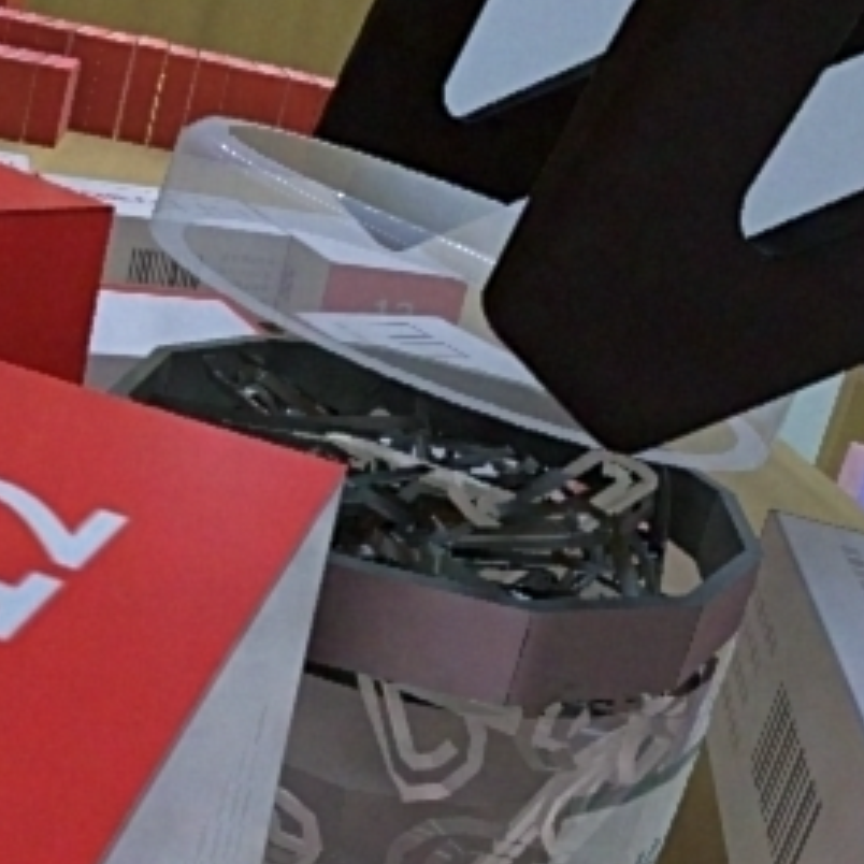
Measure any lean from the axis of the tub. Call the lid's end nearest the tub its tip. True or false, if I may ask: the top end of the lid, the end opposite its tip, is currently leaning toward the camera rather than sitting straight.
False
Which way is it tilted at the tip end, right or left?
left
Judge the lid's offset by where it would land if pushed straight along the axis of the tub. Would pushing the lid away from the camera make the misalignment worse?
Yes
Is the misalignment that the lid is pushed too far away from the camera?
Yes
